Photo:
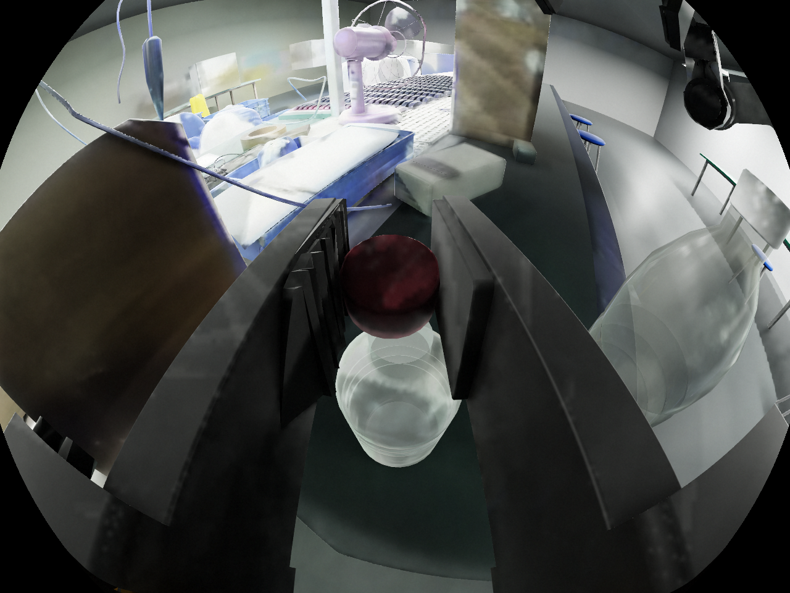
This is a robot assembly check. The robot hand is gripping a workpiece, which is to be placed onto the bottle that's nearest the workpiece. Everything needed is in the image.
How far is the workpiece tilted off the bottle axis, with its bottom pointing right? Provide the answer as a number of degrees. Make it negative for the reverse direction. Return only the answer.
-0.3
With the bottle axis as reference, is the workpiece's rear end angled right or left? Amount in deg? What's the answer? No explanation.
Right, 0.3 deg
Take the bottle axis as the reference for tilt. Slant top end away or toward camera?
away
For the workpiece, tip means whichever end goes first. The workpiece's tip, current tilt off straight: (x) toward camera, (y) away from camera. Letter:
y
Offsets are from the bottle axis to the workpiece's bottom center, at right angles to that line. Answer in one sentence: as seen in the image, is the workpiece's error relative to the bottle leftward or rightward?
Its error is leftward.
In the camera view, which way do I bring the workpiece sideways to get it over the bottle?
To the right
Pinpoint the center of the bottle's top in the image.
(400, 334)
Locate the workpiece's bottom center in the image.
(390, 299)
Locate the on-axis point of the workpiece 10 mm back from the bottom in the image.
(390, 278)
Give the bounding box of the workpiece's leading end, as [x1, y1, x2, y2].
[346, 264, 435, 340]
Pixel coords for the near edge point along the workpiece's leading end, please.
(390, 340)
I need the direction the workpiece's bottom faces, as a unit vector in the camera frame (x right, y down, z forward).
[0.00, 0.54, 0.84]
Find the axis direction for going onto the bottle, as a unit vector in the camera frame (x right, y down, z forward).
[0.01, 0.66, 0.76]
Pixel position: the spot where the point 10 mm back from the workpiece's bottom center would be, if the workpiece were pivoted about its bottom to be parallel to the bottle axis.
(390, 274)
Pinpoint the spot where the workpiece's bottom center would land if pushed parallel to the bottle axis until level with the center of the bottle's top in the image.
(392, 335)
